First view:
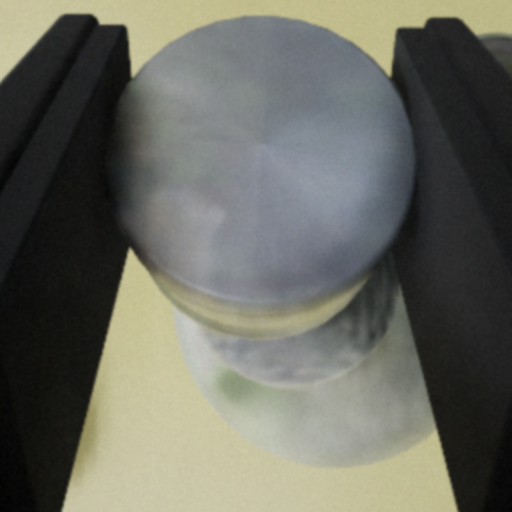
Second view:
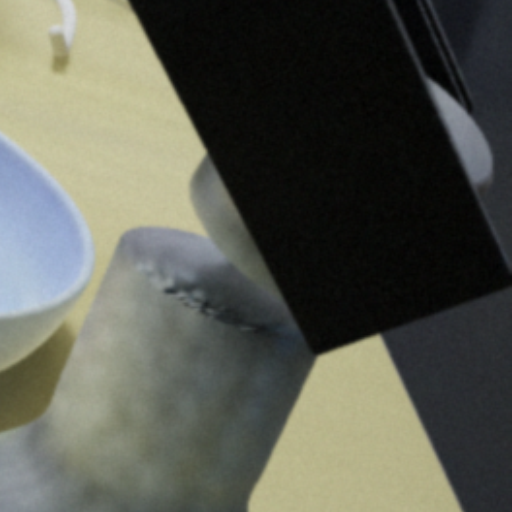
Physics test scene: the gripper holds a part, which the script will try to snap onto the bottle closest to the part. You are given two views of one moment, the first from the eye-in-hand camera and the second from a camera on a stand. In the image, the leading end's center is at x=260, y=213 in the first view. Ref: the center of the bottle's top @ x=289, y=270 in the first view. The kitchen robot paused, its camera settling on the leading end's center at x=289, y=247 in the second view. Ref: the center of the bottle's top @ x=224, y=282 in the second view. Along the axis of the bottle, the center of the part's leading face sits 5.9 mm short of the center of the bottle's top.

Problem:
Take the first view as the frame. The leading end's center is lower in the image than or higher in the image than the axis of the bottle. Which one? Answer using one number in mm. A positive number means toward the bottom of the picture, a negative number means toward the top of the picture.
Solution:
-6
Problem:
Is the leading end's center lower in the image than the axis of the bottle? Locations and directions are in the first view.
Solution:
No
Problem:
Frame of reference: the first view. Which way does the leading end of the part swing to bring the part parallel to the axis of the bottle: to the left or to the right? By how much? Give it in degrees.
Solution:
10 deg right
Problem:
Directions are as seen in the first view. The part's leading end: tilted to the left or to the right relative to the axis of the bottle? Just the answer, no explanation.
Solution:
Left
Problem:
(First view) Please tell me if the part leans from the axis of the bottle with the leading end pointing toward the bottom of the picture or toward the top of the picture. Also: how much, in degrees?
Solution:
7 deg down
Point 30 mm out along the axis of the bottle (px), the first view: x=240, y=243
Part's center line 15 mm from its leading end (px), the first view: x=261, y=171
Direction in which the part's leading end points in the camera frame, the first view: [-0.02, 0.43, 0.90]
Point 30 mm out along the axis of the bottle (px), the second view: x=326, y=57
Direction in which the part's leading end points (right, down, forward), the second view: [-0.45, 0.73, 0.52]
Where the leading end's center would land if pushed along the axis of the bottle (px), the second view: x=270, y=290
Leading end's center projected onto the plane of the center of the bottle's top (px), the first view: x=268, y=220
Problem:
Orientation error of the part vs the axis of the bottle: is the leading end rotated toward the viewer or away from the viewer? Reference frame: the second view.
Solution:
Away
